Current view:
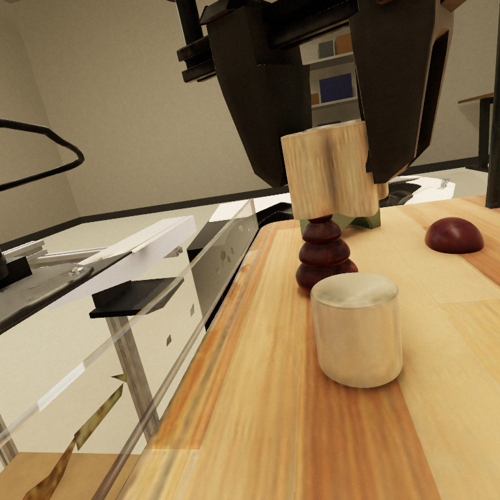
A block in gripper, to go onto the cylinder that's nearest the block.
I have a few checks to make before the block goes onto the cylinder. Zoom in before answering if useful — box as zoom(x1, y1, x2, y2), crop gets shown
zoom(190, 90, 480, 380)
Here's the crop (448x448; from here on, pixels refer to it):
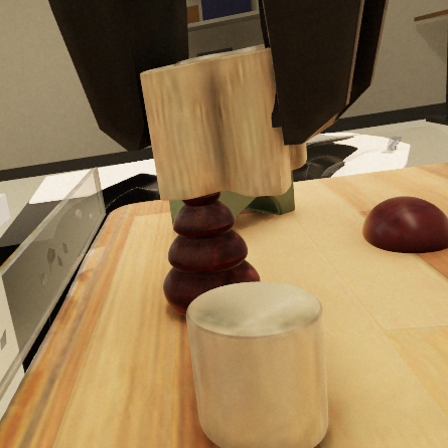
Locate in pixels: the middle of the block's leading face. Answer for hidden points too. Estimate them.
(235, 179)
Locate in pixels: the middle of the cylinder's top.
(251, 305)
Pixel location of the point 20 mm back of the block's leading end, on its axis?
(224, 78)
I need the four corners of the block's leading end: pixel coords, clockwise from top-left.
(157, 201), (199, 167), (309, 158), (285, 195)
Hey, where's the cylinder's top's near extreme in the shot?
(254, 337)
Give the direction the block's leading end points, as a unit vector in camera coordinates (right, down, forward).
[0.20, 0.92, 0.33]
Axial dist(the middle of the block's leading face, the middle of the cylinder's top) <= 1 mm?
No
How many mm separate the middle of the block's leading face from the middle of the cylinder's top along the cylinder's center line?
28.9 mm
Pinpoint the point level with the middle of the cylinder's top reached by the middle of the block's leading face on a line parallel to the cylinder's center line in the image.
(247, 308)
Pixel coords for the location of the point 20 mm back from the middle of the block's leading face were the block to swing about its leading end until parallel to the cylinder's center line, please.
(226, 77)
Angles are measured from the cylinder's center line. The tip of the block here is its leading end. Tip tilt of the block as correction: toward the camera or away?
As correction, the tip should be tilted 3° toward the camera.
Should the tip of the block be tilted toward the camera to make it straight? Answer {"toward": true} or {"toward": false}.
{"toward": true}
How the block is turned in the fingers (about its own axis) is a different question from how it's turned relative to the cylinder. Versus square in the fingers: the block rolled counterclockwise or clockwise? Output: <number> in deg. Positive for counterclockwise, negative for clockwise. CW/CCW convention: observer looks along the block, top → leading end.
7
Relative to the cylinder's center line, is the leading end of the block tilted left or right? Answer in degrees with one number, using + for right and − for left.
1
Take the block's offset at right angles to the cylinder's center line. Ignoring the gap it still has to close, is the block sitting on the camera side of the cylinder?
Yes
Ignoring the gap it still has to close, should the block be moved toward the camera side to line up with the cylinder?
No
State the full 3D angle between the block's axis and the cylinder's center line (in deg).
3°
